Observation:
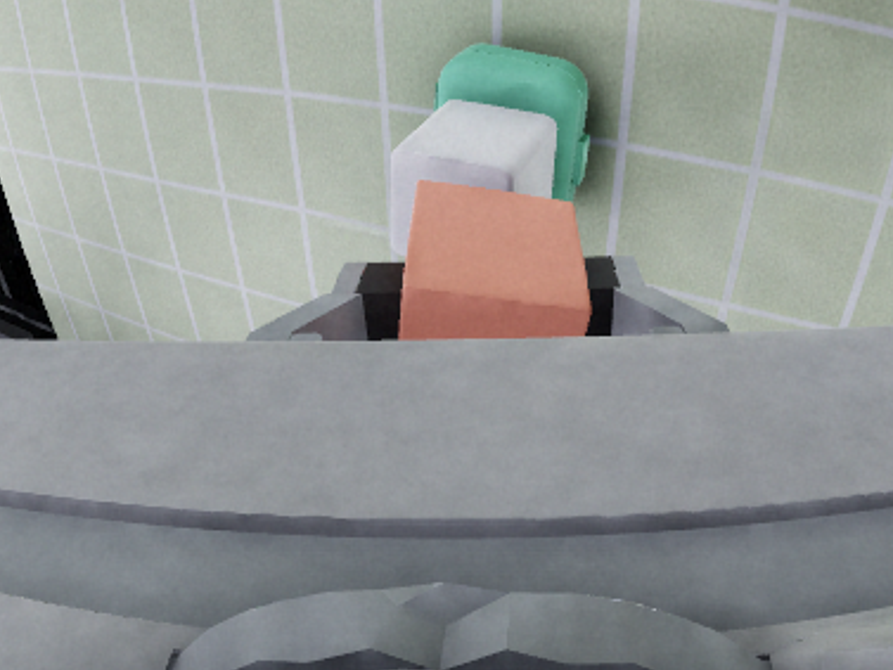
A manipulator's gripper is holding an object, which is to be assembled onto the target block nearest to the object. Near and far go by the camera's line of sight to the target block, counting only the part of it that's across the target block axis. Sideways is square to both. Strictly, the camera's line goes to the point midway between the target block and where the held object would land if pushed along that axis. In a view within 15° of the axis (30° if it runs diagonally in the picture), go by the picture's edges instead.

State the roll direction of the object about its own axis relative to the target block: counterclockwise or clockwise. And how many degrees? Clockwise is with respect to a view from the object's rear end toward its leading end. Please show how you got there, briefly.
Across its leading end, its midline runs from (410, 242) to (559, 261)
Matched to the target block, that would run from (410, 250) to (560, 253)
So it's rolled about 8° clockwise
Answer: 8° clockwise

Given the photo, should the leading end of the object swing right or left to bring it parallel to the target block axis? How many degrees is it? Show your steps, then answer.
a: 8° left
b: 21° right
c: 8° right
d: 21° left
Leading end at (485, 252)
20 mm back along its center line: (483, 312)
If it were straight, that would be at (449, 300)
The difference has a component of 33.8 px right
At about 4.78 px/mm, that's 33.8 / 4.78 = 7.1 mm
Its rear end leans asin(7.1 / 20) = 21° that way, so its leading end points left
Answer: b

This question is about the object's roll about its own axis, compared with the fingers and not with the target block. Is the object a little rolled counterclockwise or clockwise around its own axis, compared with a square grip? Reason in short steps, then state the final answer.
Across its leading end, its midline runs from (410, 242) to (559, 261)
Square in the fingers, that would run from (411, 253) to (560, 250)
So it's rolled about 10° clockwise
Answer: Clockwise
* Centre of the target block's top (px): (447, 216)
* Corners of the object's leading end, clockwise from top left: (417, 178), (575, 199), (544, 315), (405, 299)
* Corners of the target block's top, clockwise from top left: (385, 145), (513, 170), (507, 285), (390, 255)
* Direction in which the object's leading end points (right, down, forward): [0.02, -0.66, 0.75]
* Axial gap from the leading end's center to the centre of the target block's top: 10.8 mm
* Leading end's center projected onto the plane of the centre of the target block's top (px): (502, 229)
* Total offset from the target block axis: 14.7 mm
